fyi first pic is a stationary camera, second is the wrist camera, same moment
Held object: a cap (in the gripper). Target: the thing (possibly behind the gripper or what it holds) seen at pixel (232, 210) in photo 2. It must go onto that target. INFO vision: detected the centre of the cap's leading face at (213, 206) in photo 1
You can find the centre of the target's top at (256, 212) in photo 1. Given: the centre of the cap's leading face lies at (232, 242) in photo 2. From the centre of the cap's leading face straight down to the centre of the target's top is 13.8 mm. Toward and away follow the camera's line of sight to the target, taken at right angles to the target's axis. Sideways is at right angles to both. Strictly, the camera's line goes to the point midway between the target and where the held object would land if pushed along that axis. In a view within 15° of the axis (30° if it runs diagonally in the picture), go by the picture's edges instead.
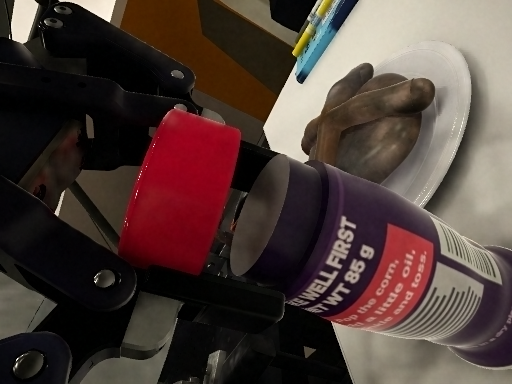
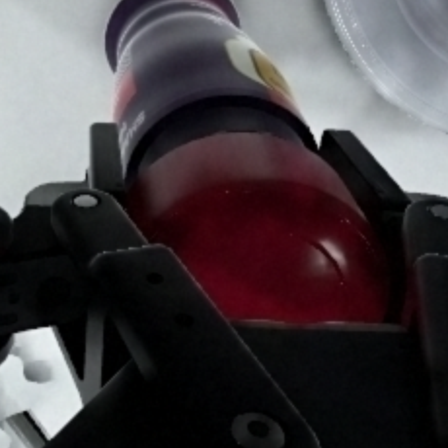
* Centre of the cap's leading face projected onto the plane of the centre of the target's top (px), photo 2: (220, 204)
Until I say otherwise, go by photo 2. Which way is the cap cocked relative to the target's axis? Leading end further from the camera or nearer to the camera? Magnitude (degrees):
Further, 5 degrees
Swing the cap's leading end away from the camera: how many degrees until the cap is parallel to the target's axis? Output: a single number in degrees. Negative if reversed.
-5
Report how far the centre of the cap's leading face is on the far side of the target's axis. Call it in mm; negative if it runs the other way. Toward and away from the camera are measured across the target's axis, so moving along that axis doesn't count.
-2.6
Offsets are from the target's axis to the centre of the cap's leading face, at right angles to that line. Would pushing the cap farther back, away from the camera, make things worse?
No
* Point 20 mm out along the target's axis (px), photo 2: (252, 267)
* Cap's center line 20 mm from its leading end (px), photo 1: (150, 187)
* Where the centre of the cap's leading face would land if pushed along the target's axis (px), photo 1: (253, 222)
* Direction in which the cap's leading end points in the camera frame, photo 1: [0.93, 0.30, 0.21]
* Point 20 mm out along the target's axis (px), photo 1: (199, 189)
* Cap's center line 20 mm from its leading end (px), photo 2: (252, 301)
